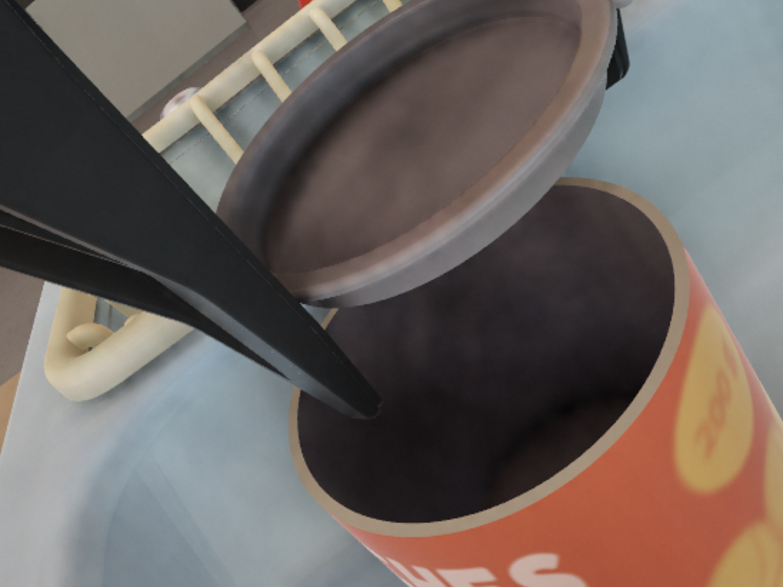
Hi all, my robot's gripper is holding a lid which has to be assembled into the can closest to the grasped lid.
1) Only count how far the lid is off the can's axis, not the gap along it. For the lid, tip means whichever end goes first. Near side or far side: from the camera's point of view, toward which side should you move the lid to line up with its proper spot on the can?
Near side
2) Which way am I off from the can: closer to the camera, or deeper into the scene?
Deeper into the scene.
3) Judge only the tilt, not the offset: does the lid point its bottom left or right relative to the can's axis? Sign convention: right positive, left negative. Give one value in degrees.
+2
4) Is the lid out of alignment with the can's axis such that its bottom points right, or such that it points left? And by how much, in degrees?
2° right
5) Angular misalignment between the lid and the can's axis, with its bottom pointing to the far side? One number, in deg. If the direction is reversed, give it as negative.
+3
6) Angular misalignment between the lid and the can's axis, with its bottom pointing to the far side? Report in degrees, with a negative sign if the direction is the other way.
+3
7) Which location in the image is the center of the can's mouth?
(465, 332)
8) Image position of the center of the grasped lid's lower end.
(418, 151)
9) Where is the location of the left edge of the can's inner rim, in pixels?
(301, 451)
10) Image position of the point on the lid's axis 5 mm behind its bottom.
(399, 128)
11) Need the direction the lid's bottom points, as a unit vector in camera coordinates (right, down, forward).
[0.61, 0.67, 0.44]
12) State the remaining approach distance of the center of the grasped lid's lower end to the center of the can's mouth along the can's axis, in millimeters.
19.8 mm
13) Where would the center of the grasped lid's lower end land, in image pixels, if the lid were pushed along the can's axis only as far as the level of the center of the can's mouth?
(485, 242)
